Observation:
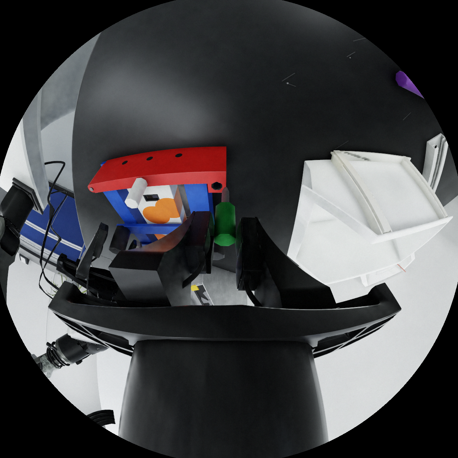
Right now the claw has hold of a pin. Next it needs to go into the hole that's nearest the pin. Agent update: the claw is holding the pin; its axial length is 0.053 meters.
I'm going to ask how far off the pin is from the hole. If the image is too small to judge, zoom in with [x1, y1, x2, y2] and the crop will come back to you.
[170, 160, 270, 260]
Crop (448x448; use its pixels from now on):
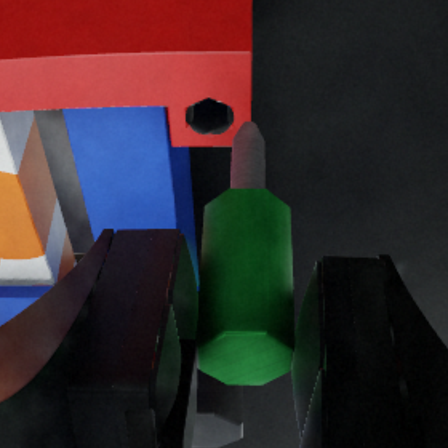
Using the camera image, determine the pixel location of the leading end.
(248,126)
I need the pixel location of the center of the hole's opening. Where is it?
(209,118)
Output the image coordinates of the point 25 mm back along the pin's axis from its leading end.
(247,219)
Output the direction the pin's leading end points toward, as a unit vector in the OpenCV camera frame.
[0.00, -0.80, 0.60]
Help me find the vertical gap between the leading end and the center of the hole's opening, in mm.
2.6
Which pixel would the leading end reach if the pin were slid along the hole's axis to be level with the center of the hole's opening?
(248,117)
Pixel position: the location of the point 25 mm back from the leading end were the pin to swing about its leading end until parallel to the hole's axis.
(248,227)
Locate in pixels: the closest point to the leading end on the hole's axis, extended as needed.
(208,127)
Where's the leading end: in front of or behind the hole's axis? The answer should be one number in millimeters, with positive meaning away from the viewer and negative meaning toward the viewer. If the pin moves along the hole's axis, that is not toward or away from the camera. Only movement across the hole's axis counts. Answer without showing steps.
-0.6
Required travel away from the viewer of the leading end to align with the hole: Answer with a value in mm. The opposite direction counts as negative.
0.6
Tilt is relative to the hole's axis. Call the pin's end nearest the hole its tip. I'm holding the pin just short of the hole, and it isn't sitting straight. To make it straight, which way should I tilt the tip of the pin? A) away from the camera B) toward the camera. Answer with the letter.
B
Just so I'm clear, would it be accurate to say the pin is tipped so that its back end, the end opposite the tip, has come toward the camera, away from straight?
Yes
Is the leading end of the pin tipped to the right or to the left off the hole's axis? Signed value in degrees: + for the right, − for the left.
1
